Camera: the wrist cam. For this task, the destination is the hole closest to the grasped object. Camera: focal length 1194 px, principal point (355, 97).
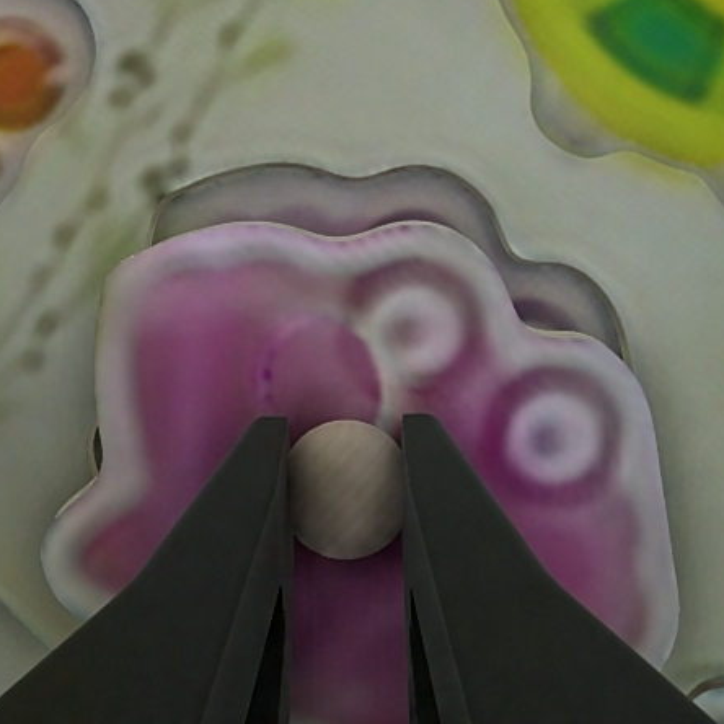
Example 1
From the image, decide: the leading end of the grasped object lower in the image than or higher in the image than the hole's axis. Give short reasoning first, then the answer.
Leading end at (365, 485), hole at (378, 400)
Gap along the axis ≈ 13.3 mm
Pushed straight in, it lands at (363, 474)
Its miss has a component of 73.7 px toward the bottom of the picture
Scale that way ≈ 9.28 px/mm
Offset = 73.7 / 9.28 = 7.9 mm
=> Lower
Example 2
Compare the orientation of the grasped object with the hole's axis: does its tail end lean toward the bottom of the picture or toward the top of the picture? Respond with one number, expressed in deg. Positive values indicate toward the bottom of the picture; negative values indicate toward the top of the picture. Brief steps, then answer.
Leading end at (365, 485)
10 mm back along its center line: (369, 520)
If it were straight, that would be at (368, 496)
The difference has a component of 24.8 px toward the bottom of the picture
At about 11.44 px/mm, that's 24.8 / 11.44 = 2.2 mm
Its tail end leans asin(2.2 / 10) = 13° that way, so its leading end points toward the top of the picture
=> 13
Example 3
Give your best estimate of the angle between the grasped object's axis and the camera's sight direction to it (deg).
18 degrees
